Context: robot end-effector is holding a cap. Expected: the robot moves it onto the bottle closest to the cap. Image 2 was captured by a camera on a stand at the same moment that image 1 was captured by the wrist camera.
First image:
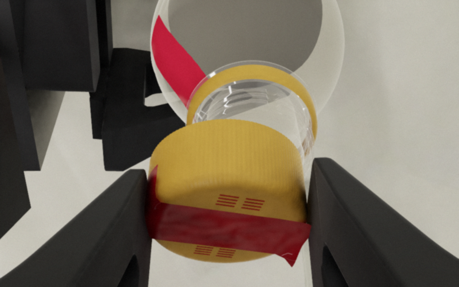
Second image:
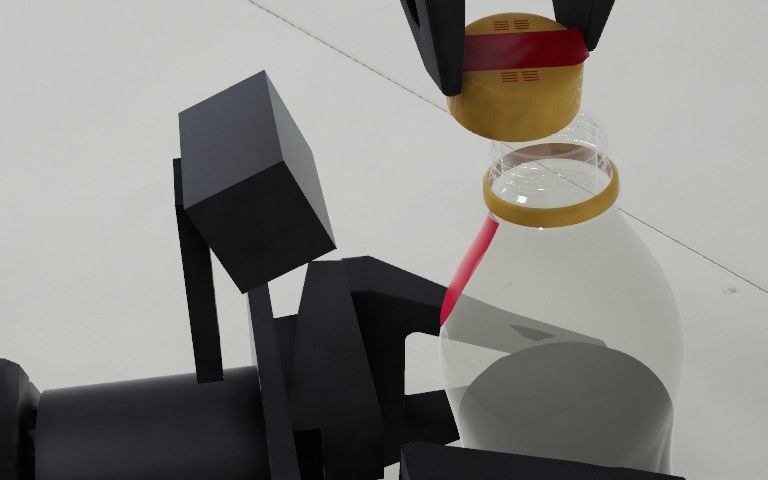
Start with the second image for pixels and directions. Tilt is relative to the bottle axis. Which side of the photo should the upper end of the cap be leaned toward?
The left.
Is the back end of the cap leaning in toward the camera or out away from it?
toward
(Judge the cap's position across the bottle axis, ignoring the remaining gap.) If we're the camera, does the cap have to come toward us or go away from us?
toward us
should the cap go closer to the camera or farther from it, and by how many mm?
closer to the camera, 2.1 mm
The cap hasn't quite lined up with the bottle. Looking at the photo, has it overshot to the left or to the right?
It has overshot to the left.
